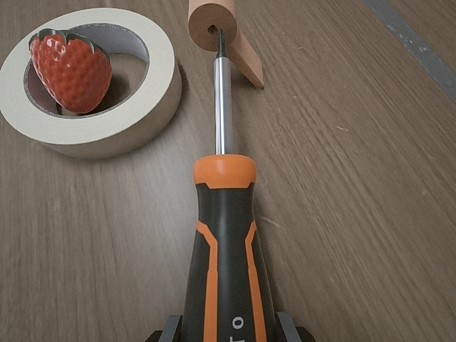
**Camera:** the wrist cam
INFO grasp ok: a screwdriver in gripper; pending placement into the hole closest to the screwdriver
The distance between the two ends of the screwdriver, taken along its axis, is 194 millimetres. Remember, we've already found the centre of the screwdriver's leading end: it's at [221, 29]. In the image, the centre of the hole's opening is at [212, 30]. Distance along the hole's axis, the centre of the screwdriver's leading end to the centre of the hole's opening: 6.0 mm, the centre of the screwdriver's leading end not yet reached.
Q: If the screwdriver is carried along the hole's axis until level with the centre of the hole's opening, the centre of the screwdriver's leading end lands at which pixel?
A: [221, 21]
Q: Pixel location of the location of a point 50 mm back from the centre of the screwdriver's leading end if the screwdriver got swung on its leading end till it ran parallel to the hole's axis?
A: [222, 109]
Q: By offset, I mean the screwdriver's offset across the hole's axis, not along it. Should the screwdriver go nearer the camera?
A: No
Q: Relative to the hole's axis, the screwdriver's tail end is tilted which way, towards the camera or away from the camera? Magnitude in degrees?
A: away, 10°
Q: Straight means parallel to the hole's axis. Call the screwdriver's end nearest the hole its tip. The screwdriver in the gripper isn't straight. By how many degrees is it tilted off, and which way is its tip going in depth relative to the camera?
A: 10°, tip toward the camera
